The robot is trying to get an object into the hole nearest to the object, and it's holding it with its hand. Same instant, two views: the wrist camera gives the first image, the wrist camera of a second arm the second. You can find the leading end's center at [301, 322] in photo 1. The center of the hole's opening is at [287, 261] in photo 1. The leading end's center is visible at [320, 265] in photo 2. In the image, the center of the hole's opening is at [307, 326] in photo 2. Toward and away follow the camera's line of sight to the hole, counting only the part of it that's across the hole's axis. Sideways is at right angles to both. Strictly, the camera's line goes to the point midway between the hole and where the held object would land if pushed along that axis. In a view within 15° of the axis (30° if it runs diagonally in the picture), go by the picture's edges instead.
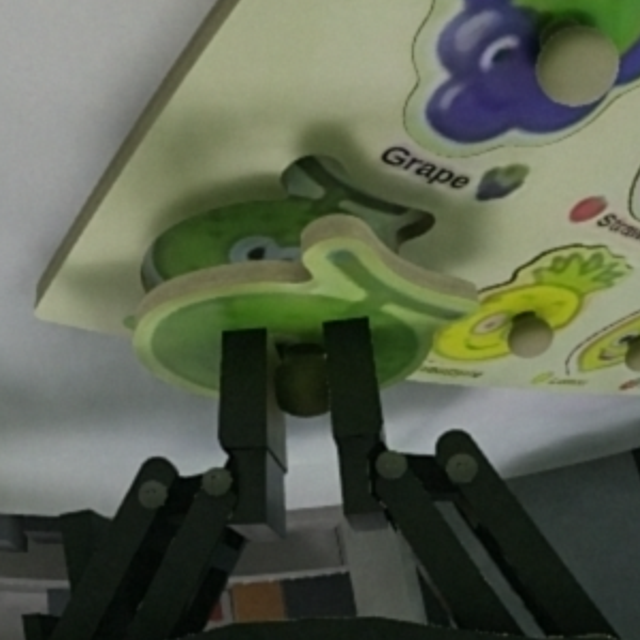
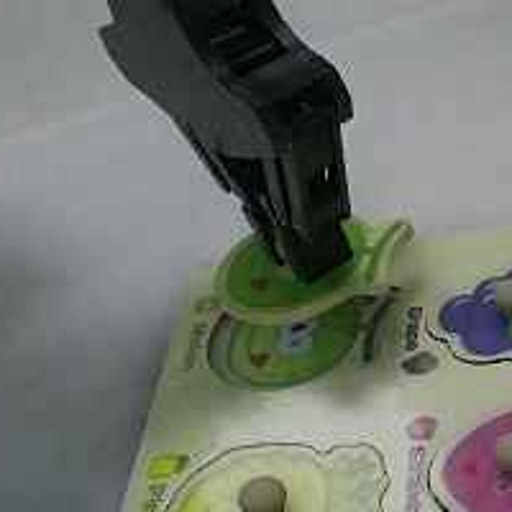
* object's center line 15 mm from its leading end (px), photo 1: [306, 402]
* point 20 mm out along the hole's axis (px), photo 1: [300, 350]
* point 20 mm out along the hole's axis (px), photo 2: [286, 282]
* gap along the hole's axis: 19.9 mm
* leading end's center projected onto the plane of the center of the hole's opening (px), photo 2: [340, 309]
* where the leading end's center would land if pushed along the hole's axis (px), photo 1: [287, 228]

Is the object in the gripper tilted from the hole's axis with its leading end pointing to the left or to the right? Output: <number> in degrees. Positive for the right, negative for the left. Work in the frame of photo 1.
+5

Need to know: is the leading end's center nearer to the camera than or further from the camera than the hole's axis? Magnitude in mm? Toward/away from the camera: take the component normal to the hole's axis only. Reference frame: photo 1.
nearer, 11.8 mm

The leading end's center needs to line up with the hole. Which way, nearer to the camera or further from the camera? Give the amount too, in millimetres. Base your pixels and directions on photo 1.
further, 11.8 mm

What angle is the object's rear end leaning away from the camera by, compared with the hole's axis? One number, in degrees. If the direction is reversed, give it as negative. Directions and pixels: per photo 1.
-1

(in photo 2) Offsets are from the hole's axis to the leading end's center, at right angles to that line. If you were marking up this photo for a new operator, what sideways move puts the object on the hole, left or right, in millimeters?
Left, 11.7 mm

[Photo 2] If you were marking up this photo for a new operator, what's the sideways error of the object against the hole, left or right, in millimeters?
Right, 11.7 mm
